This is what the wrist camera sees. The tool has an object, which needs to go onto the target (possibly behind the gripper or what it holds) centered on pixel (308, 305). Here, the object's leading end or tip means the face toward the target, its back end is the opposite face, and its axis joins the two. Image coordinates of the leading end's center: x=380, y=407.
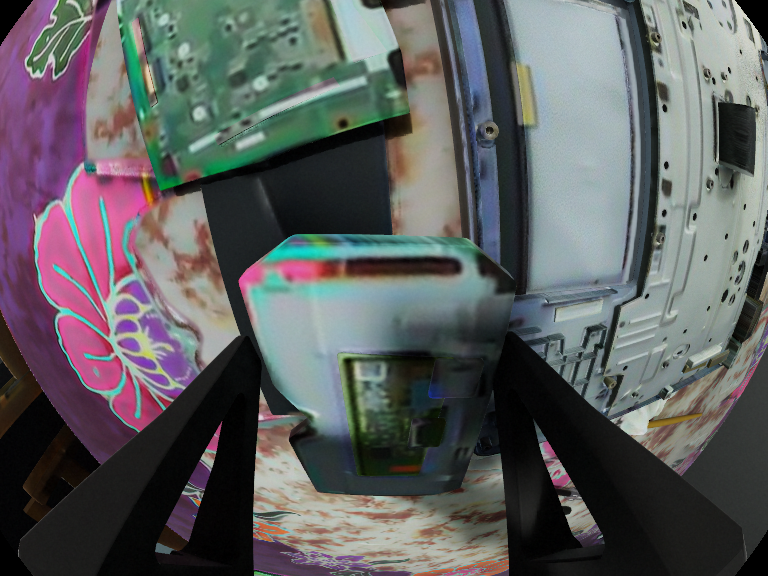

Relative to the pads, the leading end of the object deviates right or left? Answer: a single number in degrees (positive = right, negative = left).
3
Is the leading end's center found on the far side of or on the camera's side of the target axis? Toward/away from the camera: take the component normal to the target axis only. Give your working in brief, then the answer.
Leading end at x=380, y=407, target at x=308, y=305
Gap along the axis ≈ 31.7 mm
Pushed straight on, it lands at x=379, y=350
Its miss has a component of 33.7 px away from the camera
Scale that way ≈ 2.13 px/mm
Offset = 33.7 / 2.13 = 15.8 mm
So: far side
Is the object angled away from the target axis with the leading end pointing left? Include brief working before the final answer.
Leading end at x=380, y=407
10 mm back along its center line: x=379, y=431
If it were straight, that would be at x=380, y=431
The difference has a component of 1.1 px left
At about 3.26 px/mm, that's 1.1 / 3.26 = 0.3 mm
Its back end leans asin(0.3 / 10) = 2° that way, so its leading end points right
So: no
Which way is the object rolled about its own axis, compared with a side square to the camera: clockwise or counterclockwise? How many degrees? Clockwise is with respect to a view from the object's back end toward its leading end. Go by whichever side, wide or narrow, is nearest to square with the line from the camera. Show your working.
Across its leading end, its midline runs from x=280, y=403 to x=481, y=404
Square to the camera, that would run from x=279, y=400 to x=480, y=407
So it's rolled about 3° counterclockwise
So: counterclockwise, 3°
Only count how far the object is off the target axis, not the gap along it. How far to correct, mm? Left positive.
30.2 mm
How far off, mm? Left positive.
-30.2 mm
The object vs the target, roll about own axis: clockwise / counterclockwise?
clockwise
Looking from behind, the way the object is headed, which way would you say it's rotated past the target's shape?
Clockwise.
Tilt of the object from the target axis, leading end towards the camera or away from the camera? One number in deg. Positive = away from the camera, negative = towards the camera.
-2
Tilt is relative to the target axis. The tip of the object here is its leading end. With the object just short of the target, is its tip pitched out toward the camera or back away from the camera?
Out toward the camera
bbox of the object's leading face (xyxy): [239, 234, 515, 484]
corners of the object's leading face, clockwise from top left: x=239, y=238, x=515, y=234, x=456, y=484, x=310, y=483
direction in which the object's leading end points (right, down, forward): [0.02, -0.45, 0.89]
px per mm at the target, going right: 2.6
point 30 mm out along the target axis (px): x=290, y=353
